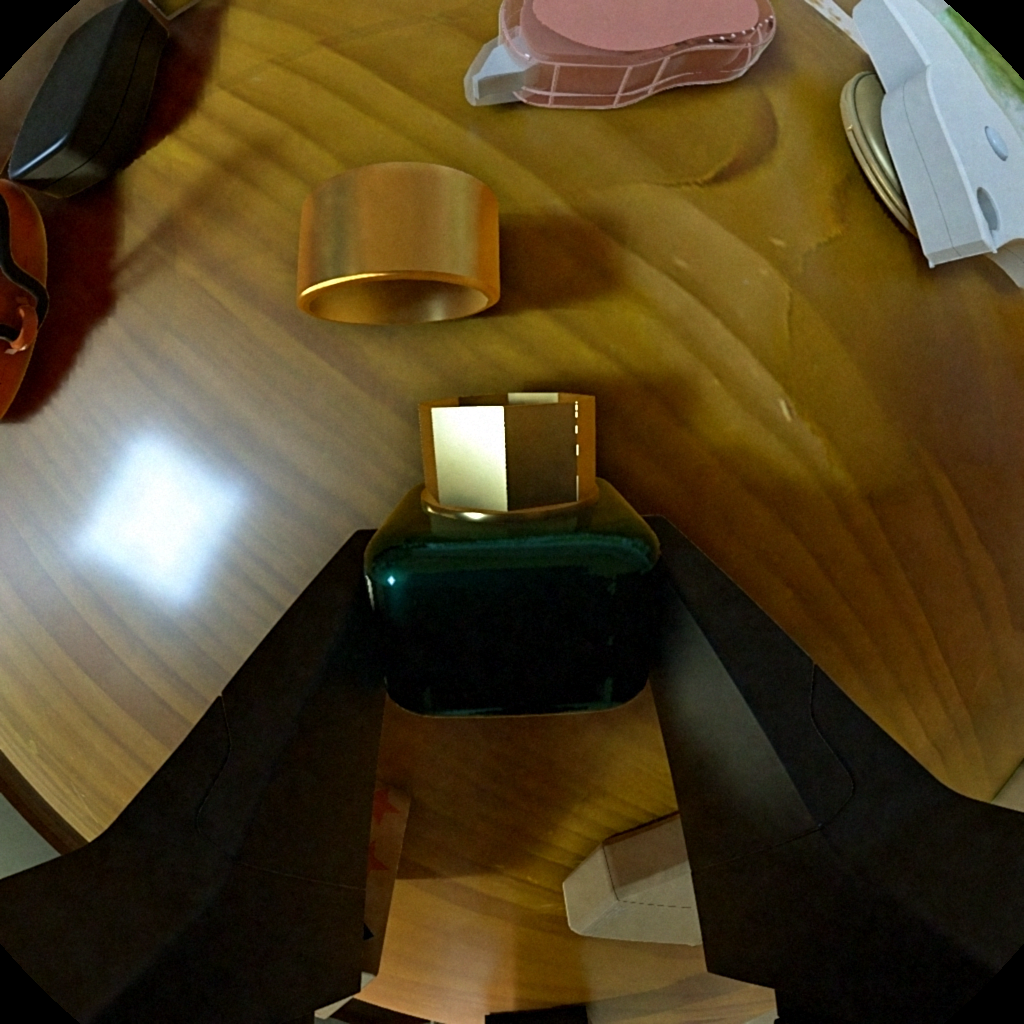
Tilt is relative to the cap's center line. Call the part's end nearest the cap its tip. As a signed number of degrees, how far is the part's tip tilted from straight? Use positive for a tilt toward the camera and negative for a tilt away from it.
+5°

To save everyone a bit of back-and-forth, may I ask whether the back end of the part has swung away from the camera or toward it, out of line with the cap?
Away

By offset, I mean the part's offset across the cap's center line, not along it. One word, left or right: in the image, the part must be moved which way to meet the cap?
left

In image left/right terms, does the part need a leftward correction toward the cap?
Yes

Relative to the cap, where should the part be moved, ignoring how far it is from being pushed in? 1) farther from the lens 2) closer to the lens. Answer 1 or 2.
1

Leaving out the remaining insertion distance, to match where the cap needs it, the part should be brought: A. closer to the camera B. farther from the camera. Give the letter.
B

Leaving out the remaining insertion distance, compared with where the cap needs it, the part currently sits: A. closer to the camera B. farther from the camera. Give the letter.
A
